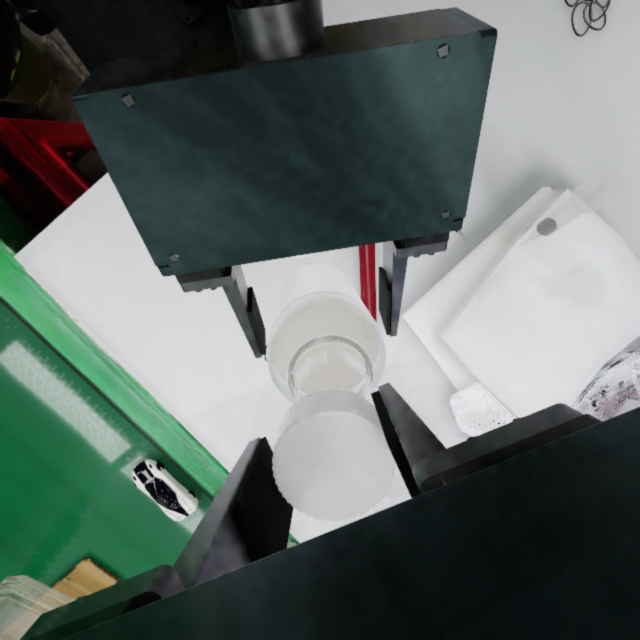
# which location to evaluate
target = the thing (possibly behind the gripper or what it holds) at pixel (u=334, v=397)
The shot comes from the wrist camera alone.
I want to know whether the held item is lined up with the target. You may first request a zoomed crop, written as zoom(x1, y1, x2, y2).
zoom(190, 300, 420, 530)
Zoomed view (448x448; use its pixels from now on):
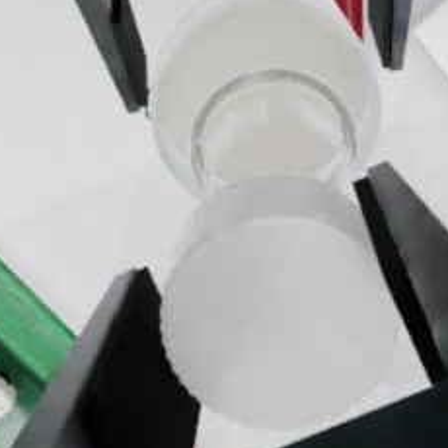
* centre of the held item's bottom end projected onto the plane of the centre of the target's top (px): (266, 198)

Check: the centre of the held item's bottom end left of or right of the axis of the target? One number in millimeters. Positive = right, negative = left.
-3
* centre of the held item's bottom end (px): (277, 271)
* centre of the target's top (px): (280, 190)

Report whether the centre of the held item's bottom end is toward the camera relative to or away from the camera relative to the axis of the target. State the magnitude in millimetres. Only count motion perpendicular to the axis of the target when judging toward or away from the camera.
away, 1 mm

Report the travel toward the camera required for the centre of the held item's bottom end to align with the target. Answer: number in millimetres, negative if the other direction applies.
+1

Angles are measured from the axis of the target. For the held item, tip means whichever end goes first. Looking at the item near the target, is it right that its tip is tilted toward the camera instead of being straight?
No

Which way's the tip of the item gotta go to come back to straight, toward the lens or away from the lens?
Toward
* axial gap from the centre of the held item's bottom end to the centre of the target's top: 28 mm
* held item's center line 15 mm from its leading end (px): (280, 313)

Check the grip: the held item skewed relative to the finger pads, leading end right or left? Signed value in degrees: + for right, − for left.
0
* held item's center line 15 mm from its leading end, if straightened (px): (284, 323)
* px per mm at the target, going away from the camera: 4.2
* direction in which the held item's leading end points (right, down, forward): [0.00, -0.16, 0.99]
